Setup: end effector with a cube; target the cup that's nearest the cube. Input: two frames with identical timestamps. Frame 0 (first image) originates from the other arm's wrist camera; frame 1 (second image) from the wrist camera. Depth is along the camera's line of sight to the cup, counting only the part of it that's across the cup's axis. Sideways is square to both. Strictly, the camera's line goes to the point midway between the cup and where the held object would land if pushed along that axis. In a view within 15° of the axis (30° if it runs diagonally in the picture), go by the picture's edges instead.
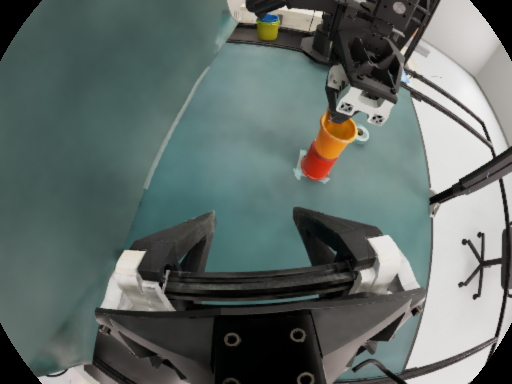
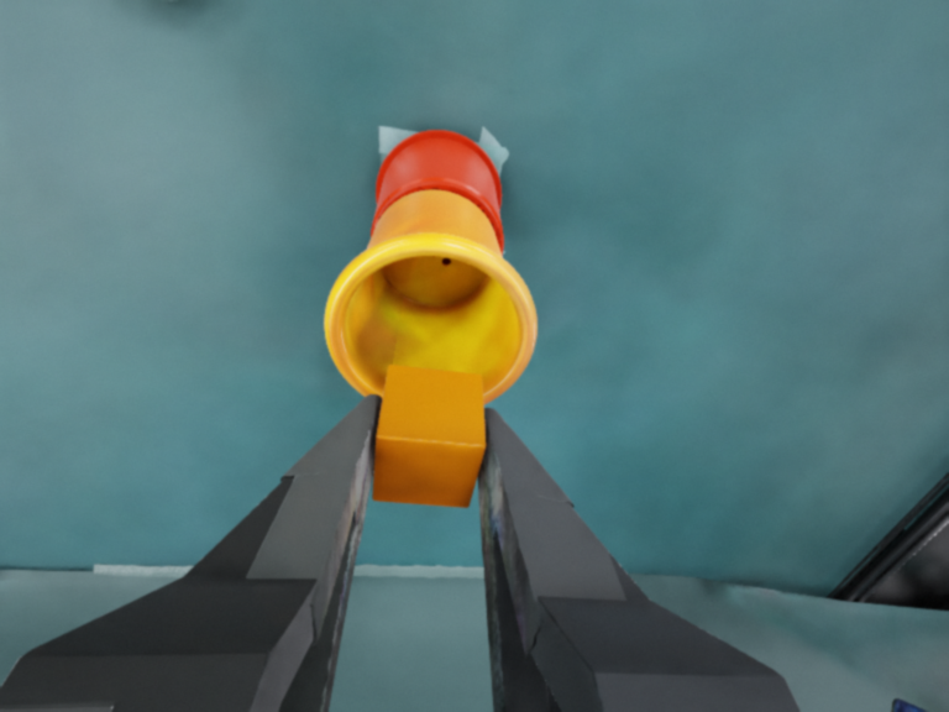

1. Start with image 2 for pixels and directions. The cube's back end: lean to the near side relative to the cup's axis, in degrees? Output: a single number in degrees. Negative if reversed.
-5

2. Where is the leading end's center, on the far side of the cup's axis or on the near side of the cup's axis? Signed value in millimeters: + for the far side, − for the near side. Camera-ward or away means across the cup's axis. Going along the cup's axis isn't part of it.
12.7

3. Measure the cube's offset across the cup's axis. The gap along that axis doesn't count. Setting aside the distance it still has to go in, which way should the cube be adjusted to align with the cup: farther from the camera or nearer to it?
Nearer

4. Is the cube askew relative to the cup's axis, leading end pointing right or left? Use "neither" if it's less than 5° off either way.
neither
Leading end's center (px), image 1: (334, 118)
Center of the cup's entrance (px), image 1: (339, 125)
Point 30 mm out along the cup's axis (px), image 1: (347, 112)
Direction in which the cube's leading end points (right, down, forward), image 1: [0.08, 0.36, 0.93]
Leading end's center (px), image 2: (430, 401)
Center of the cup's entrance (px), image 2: (431, 341)
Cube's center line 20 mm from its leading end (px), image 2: (427, 459)
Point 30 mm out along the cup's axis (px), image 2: (428, 413)
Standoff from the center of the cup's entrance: 11.0 mm
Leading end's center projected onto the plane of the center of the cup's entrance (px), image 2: (431, 377)
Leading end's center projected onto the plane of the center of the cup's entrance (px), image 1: (331, 123)

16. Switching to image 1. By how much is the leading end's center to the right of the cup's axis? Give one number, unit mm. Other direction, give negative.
-11.7

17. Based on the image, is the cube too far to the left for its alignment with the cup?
Yes
